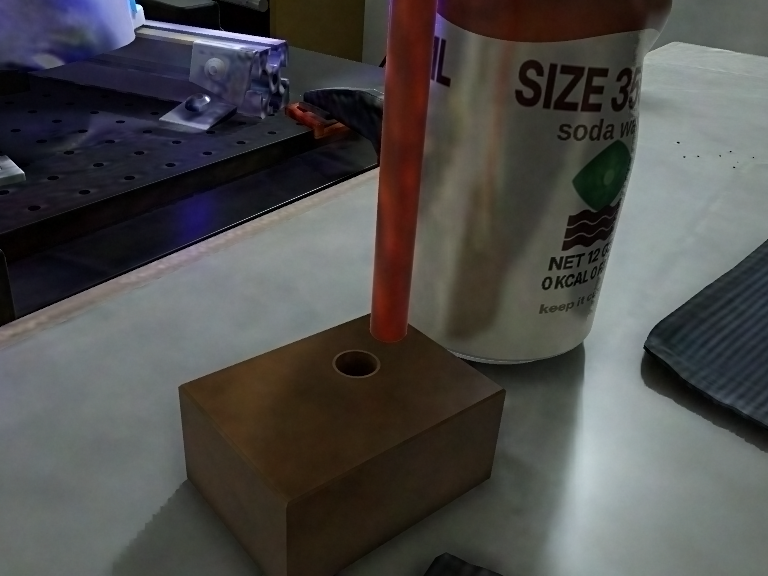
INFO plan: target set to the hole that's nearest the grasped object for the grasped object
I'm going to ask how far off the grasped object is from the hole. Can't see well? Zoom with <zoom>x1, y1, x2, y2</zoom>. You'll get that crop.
<zoom>280, 270, 450, 440</zoom>
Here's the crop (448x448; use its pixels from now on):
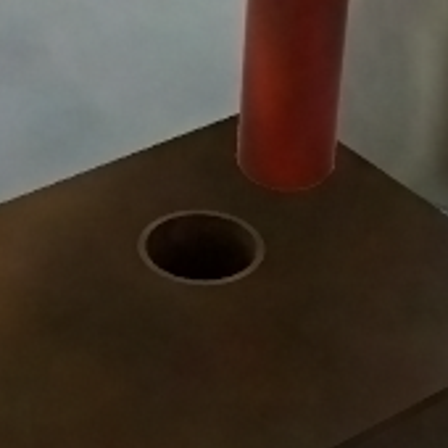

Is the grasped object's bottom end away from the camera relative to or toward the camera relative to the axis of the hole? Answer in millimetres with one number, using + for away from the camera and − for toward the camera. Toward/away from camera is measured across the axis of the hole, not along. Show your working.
Leading end at [285, 163], hole at [201, 246]
Gap along the axis ≈ 8.8 mm
Pushed straight in, it lands at [278, 245]
Its miss has a component of 5.9 px away from the camera
Scale that way ≈ 6.52 px/mm
Offset = 5.9 / 6.52 = 0.9 mm
Answer: +0.9

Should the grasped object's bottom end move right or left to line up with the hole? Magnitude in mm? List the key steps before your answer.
Leading end at [285, 163], hole at [201, 246]
Gap along the axis ≈ 8.8 mm
Pushed straight in, it lands at [278, 245]
Its miss has a component of 77.0 px right
Scale that way ≈ 11.1 px/mm
Offset = 77.0 / 11.1 = 6.9 mm
Answer: Left, 6.9 mm
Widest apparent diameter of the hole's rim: 112 px
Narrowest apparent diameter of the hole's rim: 66 px
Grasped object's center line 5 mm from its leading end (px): [288, 116]
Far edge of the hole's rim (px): [204, 214]
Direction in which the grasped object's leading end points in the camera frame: [-0.06, 0.85, 0.52]
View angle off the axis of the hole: 54°
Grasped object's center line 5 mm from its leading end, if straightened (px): [288, 115]
